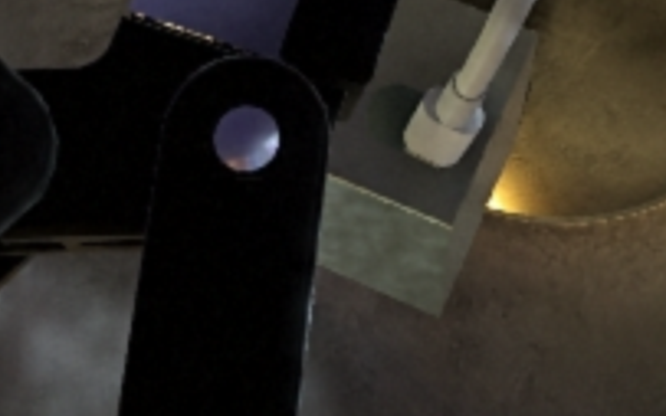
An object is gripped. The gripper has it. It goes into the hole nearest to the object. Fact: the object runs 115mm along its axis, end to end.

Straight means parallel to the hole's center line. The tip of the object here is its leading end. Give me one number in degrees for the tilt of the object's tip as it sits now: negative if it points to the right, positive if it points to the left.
+10.6°
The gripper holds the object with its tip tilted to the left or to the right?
The tip is tilted to the left.
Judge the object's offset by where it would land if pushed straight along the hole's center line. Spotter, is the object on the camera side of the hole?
Yes
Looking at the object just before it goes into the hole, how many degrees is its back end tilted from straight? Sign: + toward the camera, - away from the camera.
+4.0°
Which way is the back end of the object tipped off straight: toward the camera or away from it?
The back end is tipped toward the camera.
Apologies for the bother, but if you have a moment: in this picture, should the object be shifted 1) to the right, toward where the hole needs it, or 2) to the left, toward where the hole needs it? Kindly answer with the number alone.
2
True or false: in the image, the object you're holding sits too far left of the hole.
False
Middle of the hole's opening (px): (408, 120)
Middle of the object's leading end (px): (423, 158)
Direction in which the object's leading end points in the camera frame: [-0.23, 0.49, 0.84]
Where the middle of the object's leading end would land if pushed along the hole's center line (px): (422, 163)
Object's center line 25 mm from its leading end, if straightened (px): (430, 80)
